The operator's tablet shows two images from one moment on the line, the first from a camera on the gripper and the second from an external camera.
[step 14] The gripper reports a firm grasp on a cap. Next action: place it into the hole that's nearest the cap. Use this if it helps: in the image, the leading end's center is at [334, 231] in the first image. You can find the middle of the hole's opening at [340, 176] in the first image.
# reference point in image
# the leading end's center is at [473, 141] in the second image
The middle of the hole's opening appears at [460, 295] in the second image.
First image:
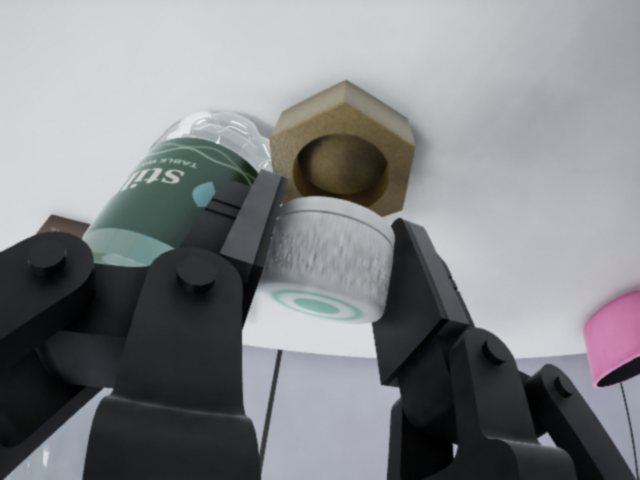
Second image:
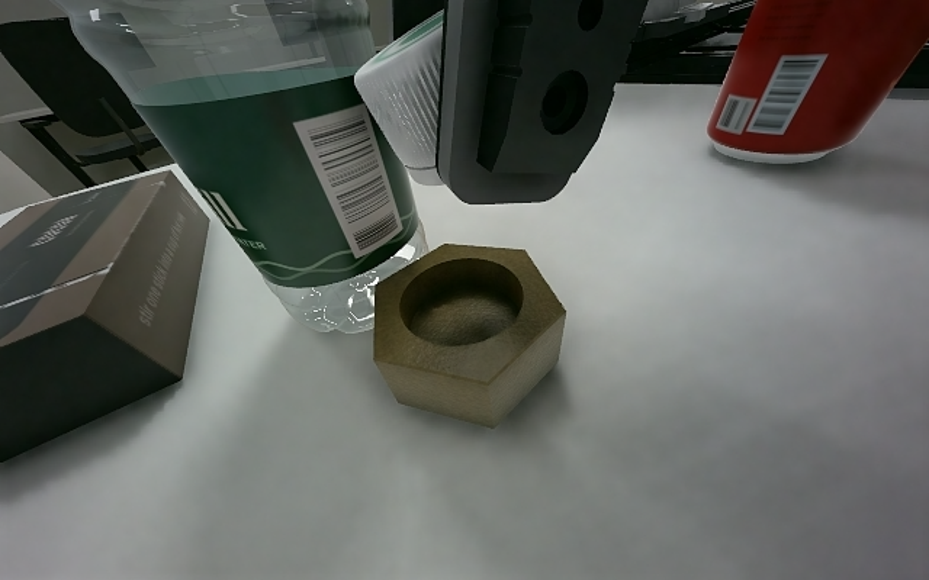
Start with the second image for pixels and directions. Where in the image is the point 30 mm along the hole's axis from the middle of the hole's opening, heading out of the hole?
[441, 193]

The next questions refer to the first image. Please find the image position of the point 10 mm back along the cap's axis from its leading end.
[325, 267]

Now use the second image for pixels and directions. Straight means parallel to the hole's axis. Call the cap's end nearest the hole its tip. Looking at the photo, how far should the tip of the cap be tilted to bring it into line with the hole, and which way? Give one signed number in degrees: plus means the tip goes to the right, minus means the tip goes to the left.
-17°

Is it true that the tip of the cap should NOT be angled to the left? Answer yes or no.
no

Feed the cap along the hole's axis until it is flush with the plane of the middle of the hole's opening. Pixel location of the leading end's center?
[486, 277]

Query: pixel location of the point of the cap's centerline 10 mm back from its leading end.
[452, 89]

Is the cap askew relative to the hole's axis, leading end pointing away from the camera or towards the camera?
Away

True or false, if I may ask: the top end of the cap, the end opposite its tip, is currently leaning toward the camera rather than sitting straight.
True

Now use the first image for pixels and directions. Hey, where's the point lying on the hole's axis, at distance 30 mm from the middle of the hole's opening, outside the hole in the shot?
[335, 237]

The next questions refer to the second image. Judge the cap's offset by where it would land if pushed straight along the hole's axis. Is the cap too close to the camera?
No.

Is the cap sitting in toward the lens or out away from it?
out

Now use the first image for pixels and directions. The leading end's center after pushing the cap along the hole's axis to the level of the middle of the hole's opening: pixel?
[342, 151]

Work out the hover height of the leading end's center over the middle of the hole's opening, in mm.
37.6

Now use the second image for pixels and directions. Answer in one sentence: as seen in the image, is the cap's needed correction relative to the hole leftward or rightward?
Its needed correction is leftward.

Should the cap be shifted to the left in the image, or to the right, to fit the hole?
It should be shifted to the left.

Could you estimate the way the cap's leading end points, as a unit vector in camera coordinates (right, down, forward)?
[0.41, 0.60, 0.69]
